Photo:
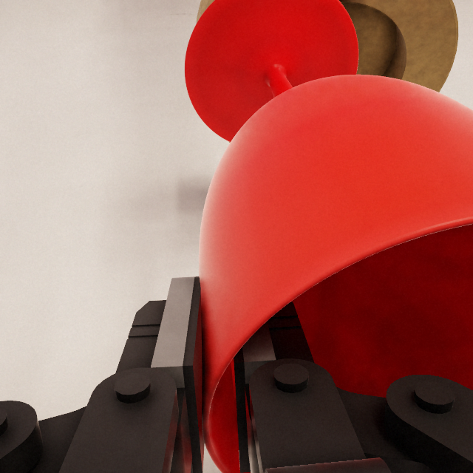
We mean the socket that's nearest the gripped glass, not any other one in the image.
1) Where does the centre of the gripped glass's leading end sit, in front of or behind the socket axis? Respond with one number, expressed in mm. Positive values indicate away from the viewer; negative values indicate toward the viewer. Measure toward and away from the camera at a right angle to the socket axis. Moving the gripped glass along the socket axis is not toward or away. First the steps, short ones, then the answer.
Leading end at (271, 69), socket at (325, 77)
Gap along the axis ≈ 16.3 mm
Pushed straight in, it lands at (267, 47)
Its miss has a component of 45.9 px toward the viewer
Scale that way ≈ 1.77 px/mm
Offset = 45.9 / 1.77 = 25.9 mm
Final answer: -25.9
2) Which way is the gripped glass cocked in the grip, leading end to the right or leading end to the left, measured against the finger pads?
left
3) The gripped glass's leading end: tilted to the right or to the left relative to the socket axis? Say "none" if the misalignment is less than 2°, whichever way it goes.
left
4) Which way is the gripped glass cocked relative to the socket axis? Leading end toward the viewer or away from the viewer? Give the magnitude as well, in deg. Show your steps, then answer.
Leading end at (271, 69)
50 mm back along its center line: (296, 119)
If it were straight, that would be at (287, 152)
The difference has a component of 25.0 px toward the viewer
At about 1.96 px/mm, that's 25.0 / 1.96 = 12.8 mm
Its tail end leans asin(12.8 / 50) = 15° that way, so its leading end points away from the viewer
Final answer: away, 15°
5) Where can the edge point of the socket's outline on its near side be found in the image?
(312, 6)
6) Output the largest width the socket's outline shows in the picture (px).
166 px
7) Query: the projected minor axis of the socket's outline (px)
127 px
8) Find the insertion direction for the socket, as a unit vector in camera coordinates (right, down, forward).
[-0.08, -0.81, 0.58]
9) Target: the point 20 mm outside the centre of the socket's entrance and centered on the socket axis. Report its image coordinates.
(333, 104)
